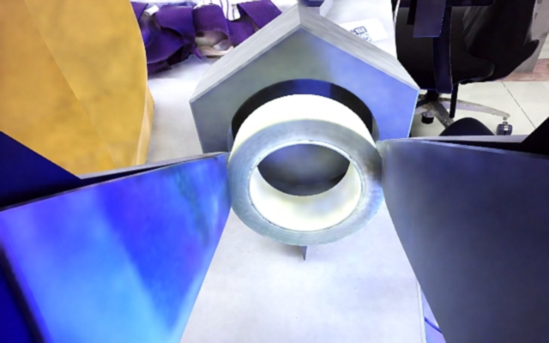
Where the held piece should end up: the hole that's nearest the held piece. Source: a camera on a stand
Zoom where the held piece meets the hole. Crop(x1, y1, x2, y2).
crop(180, 30, 470, 320)
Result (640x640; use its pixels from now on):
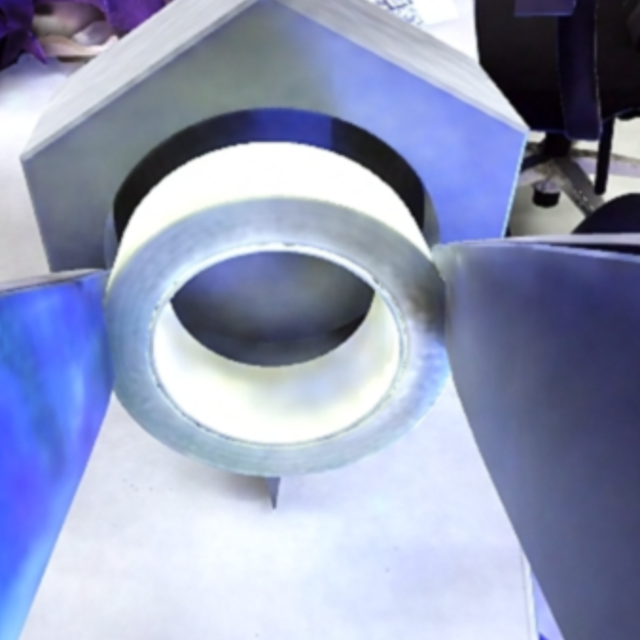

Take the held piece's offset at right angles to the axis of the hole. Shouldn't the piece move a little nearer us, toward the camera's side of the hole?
Yes

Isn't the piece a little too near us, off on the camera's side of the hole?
No

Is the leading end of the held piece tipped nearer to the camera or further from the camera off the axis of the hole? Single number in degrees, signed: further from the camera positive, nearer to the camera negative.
5

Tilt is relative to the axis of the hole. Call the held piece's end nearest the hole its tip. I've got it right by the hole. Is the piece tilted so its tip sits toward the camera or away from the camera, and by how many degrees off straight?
Tip away from the camera, 5°
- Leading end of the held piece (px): [270, 285]
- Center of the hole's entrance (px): [270, 265]
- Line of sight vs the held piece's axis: 32°
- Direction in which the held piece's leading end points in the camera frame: [0.04, -0.56, 0.83]
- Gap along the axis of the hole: 4.2 mm
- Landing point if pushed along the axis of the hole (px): [269, 269]
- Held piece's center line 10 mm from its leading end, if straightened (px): [273, 329]
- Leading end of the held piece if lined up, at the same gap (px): [271, 281]
